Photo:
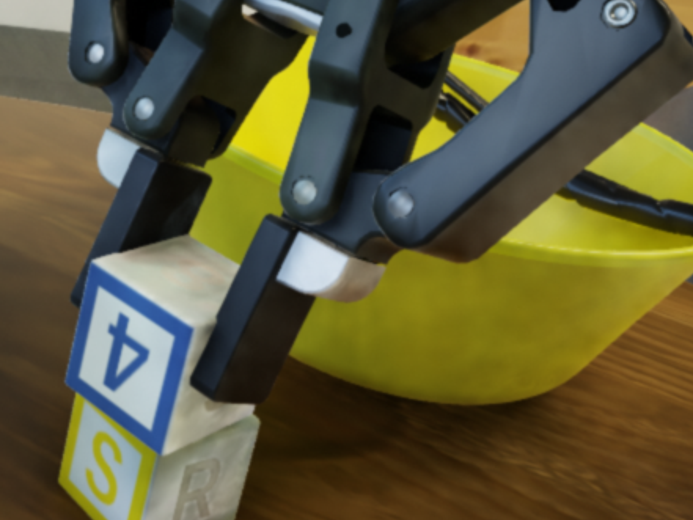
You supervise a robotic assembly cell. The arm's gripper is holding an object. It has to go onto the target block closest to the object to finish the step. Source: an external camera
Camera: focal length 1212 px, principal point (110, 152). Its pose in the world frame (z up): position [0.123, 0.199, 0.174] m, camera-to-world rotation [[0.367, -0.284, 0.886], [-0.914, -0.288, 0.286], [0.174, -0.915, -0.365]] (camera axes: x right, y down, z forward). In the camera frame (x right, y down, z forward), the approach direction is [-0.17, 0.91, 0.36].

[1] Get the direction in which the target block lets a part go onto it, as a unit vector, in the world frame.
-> [0.00, 0.00, -1.00]
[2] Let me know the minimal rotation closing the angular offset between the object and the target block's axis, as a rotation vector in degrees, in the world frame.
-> [-1, 0, 0]
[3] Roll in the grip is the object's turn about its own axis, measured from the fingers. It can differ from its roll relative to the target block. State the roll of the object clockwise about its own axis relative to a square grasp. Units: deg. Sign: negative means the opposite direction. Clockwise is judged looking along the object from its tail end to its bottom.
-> -1
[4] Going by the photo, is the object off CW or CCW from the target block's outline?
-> It's off 9° CCW.
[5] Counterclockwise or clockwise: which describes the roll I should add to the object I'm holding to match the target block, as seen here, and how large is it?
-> Clockwise, 9°.
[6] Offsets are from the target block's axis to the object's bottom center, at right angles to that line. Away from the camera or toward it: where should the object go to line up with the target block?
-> Away from it
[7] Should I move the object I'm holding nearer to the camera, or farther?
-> I should move it farther.
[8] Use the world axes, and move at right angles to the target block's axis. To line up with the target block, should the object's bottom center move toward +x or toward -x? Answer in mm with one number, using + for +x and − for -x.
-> 7.0
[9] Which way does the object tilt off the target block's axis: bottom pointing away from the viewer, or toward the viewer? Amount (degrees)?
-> 0 degrees
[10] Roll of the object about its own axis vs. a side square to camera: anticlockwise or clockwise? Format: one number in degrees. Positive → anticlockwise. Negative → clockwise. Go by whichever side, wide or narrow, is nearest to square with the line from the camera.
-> -36
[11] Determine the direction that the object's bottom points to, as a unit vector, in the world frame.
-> [0.00, 0.01, -1.00]
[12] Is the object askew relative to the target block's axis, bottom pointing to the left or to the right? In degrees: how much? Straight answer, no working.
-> left, 1 degree
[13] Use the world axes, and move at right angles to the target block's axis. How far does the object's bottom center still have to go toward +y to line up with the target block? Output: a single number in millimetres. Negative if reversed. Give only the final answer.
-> -0.7
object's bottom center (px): (158, 400)
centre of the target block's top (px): (169, 397)
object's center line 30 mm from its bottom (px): (187, 277)
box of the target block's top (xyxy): [77, 350, 263, 451]
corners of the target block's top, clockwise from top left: (77, 374), (179, 350), (263, 419), (158, 451)
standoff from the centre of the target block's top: 2.8 mm
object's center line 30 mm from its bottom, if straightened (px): (186, 277)
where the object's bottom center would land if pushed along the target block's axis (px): (156, 411)
